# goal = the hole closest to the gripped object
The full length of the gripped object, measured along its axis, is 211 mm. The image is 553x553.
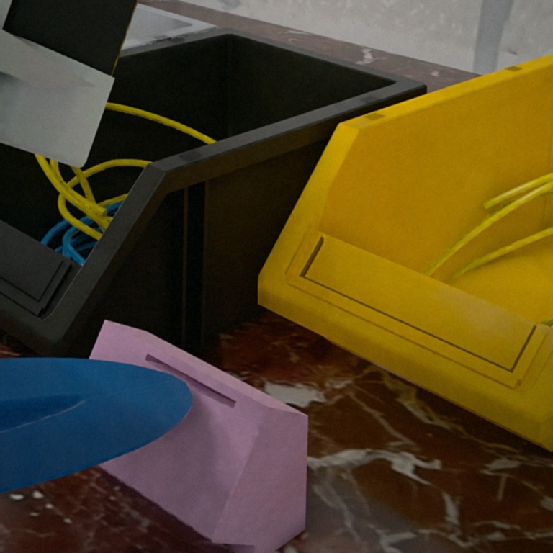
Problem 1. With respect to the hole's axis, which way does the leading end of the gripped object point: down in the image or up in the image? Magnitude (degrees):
Up, 18 degrees
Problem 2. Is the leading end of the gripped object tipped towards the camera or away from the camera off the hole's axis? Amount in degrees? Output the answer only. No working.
Towards, 5 degrees
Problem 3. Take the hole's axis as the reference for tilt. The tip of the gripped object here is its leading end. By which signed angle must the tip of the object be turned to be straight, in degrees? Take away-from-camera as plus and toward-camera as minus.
+5°
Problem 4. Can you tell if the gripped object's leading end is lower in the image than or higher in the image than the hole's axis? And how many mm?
Lower, 0.3 mm
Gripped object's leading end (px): (177, 380)
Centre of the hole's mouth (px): (188, 381)
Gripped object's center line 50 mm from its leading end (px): (19, 411)
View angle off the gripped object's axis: 49 degrees
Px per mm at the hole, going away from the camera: 2.8
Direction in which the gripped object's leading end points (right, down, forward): [0.68, -0.08, 0.73]
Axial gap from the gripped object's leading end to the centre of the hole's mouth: 4.8 mm
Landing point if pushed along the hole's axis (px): (189, 382)
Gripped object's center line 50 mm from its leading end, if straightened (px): (38, 347)
